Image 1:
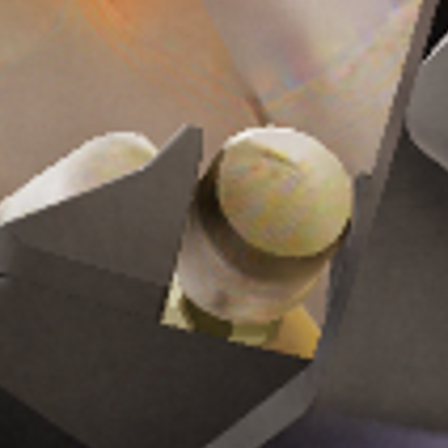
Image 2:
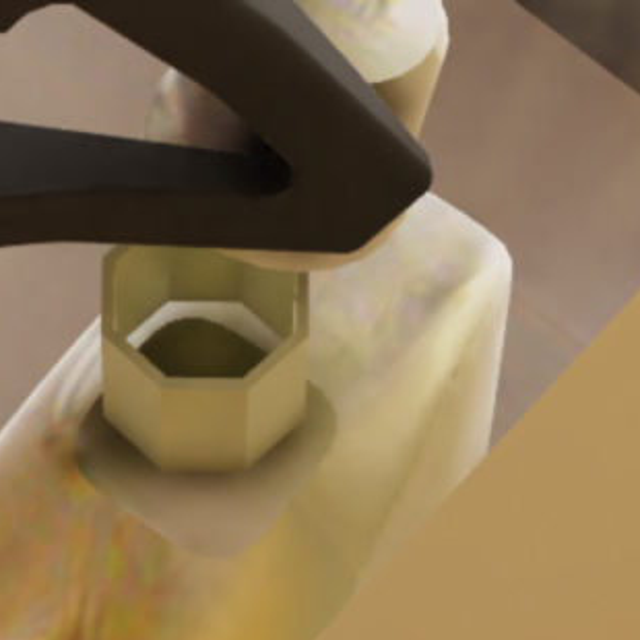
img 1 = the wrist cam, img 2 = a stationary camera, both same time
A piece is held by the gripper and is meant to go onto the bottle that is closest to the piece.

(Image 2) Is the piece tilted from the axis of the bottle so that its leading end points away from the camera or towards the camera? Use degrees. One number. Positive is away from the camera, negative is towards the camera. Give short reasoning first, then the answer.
Leading end at (276, 164)
20 mm back along its center line: (318, 41)
If it were straight, that would be at (280, 73)
The difference has a component of 36.8 px away from the camera
At about 8.33 px/mm, that's 36.8 / 8.33 = 4.4 mm
Its rear end leans asin(4.4 / 20) = 13° that way, so its leading end points towards the camera
Answer: -13

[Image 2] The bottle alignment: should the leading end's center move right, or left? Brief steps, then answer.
Leading end at (276, 164), bottle at (205, 296)
Gap along the axis ≈ 16.5 mm
Pushed straight on, it lands at (273, 234)
Its miss has a component of 66.2 px right
Scale that way ≈ 9.06 px/mm
Offset = 66.2 / 9.06 = 7.3 mm
Answer: Left

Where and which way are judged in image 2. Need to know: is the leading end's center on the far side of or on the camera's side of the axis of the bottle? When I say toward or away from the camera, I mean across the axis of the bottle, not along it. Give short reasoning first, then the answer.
Image 2: leading end at (276, 164), bottle at (205, 296)
Image 1: leading end at (243, 248), bottle at (234, 301)
Let g be the gap along the axis, d the offset away from image 2's camera, and s the offset to the right in image 2
s ≈ 7.3 mm
In image 2 it looks 14.5 mm out along the axis: 0.45 g + 0.89 d - 0.01 s = 14.5
In image 1 it looks 2.8 mm out along the axis: 0.4 g - 0.83 d + 0.38 s = 2.8
Solving: g = 16.6 mm, d = 8.0 mm
Answer: Far side

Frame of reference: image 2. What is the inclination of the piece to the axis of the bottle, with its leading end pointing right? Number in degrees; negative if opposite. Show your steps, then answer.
Leading end at (276, 164)
20 mm back along its center line: (318, 41)
If it were straight, that would be at (280, 73)
The difference has a component of 37.7 px right
At about 9.58 px/mm, that's 37.7 / 9.58 = 3.9 mm
Its rear end leans asin(3.9 / 20) = 11° that way, so its leading end points left
Answer: -11
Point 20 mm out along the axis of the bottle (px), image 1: (278, 297)
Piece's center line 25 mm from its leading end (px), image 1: (282, 195)
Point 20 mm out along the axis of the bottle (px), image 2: (206, 212)
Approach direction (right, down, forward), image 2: [-0.10, 0.41, 0.91]
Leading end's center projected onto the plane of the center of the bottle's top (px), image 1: (210, 255)

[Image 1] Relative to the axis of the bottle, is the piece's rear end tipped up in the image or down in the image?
Up

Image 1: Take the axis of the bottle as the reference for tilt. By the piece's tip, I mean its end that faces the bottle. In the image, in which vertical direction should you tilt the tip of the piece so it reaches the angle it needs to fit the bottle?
Up
